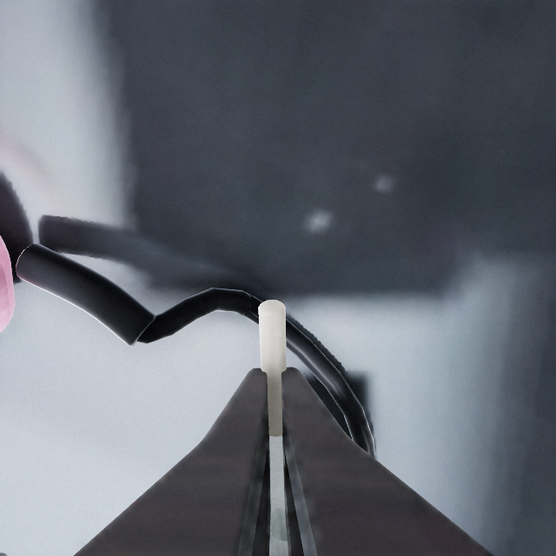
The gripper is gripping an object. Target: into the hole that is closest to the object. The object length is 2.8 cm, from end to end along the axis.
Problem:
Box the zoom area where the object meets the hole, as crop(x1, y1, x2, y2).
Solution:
crop(90, 246, 400, 556)
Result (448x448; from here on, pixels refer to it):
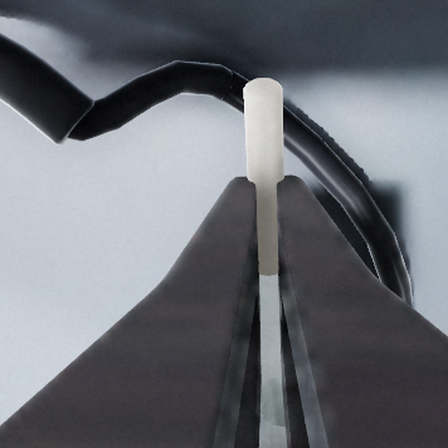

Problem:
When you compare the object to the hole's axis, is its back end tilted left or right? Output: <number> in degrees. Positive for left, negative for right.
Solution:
-3.1

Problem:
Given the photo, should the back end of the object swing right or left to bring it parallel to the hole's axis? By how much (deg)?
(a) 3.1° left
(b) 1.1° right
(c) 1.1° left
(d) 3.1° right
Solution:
a
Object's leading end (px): [268, 266]
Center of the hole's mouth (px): [287, 400]
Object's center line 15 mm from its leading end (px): [265, 174]
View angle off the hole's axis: 40.0°

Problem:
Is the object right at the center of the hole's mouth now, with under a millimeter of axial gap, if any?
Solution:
No
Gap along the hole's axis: 26.2 mm
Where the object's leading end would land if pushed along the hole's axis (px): [282, 402]
